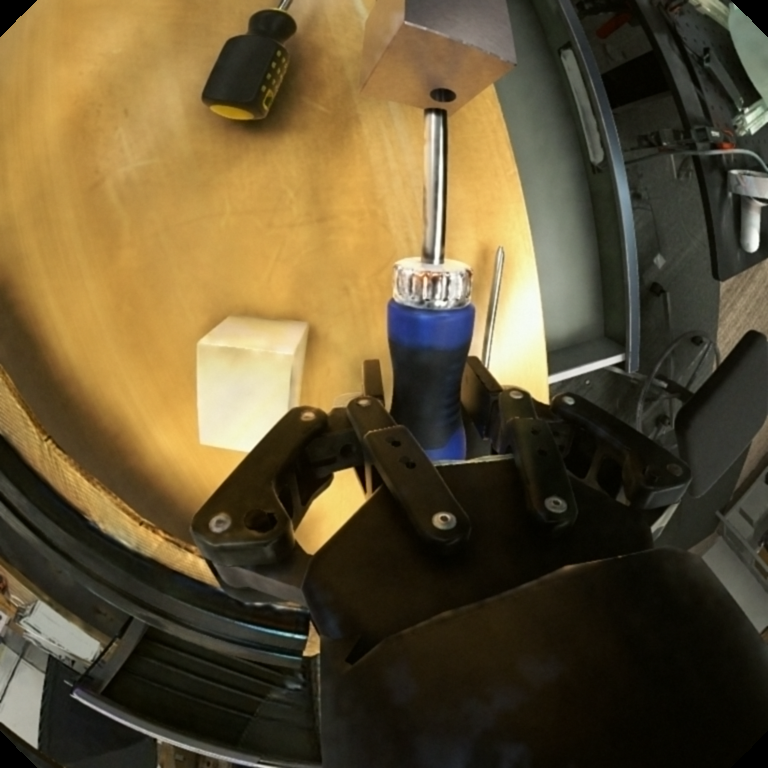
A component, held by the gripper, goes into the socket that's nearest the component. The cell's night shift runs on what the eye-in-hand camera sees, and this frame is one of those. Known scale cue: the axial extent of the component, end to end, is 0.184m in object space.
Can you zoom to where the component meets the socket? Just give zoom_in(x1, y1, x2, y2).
zoom_in(370, 50, 520, 200)
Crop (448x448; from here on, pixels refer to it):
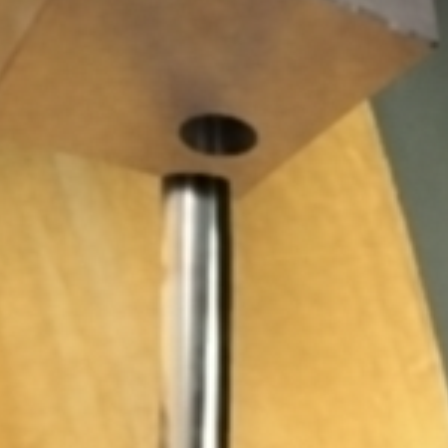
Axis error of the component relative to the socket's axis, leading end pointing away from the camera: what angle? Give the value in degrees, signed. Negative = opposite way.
-19
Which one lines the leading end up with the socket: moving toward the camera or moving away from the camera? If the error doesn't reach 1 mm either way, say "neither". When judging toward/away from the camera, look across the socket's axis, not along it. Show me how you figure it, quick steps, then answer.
Leading end at (195, 180), socket at (218, 135)
Gap along the axis ≈ 5.6 mm
Pushed straight in, it lands at (195, 143)
Its miss has a component of 8.8 px away from the camera
Scale that way ≈ 4.56 px/mm
Offset = 8.8 / 4.56 = 1.9 mm
Answer: toward
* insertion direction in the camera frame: [0.04, -0.98, -0.19]
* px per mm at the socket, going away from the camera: 4.6
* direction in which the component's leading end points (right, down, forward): [0.00, -0.87, -0.49]
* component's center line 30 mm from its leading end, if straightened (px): (194, 404)
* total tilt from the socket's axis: 19 deg
